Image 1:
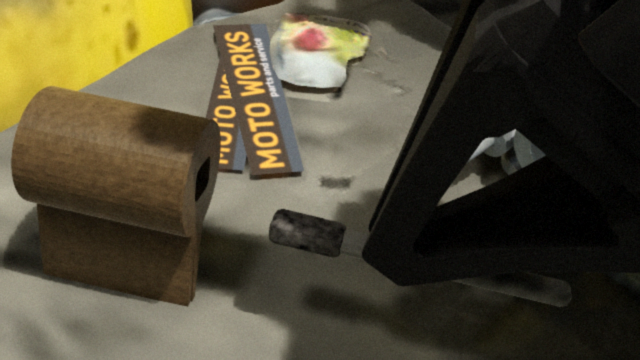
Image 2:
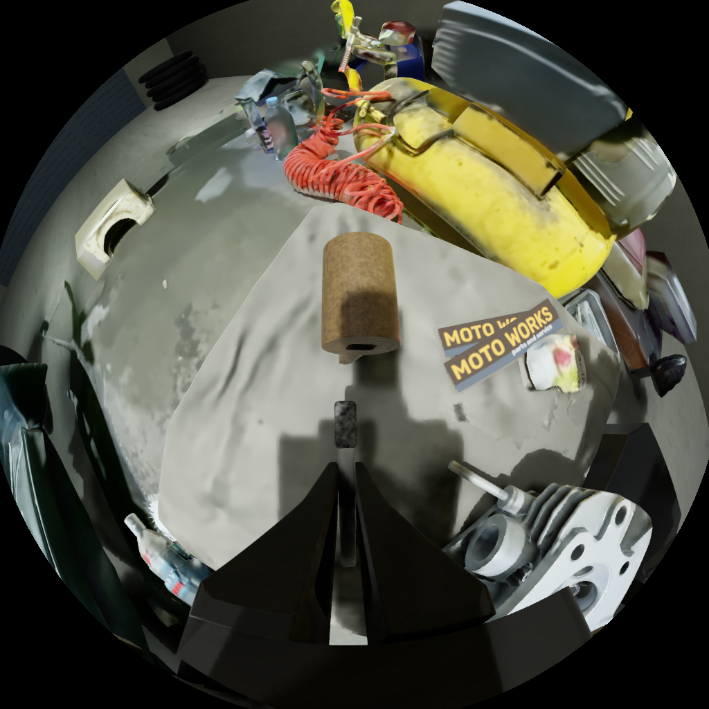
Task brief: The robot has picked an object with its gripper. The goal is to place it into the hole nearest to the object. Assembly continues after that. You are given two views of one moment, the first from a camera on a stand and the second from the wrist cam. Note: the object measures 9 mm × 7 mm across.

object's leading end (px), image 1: [271, 224]
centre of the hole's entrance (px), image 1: [202, 178]
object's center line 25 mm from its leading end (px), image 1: [362, 246]
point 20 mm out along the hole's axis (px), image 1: [273, 194]
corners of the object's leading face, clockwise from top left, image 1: [276, 205], [274, 225], [266, 243], [268, 223]
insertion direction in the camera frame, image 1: [-0.97, -0.21, 0.09]
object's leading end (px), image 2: [344, 400]
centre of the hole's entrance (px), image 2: [361, 347]
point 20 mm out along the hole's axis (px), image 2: [362, 395]
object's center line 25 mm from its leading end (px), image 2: [345, 459]
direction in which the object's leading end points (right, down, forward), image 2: [-0.02, -0.98, 0.20]
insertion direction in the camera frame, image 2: [-0.03, -0.98, 0.21]
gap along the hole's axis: 21.8 mm
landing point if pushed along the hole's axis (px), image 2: [343, 350]
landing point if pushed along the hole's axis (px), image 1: [193, 207]
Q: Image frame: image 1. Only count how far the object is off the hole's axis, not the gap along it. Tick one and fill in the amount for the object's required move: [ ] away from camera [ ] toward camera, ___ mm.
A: Away from camera, 2.5 mm
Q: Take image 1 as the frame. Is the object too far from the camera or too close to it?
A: Too close to the camera, by 2.5 mm.
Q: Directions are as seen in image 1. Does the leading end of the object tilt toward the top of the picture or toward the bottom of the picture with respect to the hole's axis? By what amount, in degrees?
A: up, 0.9°
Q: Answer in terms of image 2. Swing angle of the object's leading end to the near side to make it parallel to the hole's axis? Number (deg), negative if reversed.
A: -0.6
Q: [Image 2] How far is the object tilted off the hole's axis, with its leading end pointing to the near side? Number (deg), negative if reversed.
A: 0.6
